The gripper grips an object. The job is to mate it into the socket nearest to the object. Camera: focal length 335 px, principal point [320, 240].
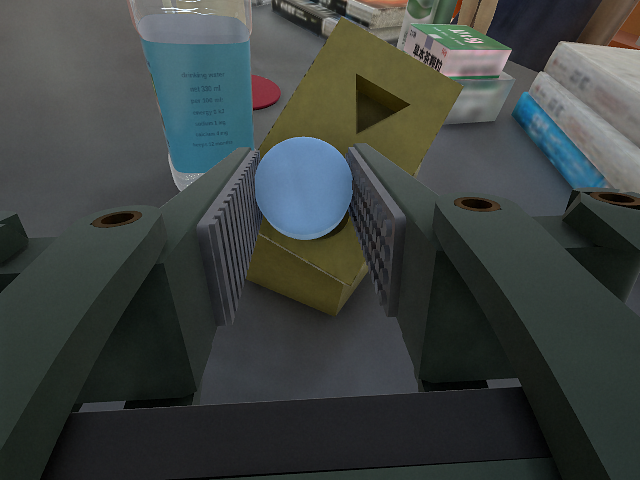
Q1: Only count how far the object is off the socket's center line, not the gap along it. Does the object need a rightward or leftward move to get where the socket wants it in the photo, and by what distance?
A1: Rightward, 4.5 mm

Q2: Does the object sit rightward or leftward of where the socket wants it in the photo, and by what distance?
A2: Leftward, 4.5 mm

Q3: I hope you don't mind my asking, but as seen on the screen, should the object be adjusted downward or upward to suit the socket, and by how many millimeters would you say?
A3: Upward, 2.2 mm

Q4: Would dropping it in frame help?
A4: No
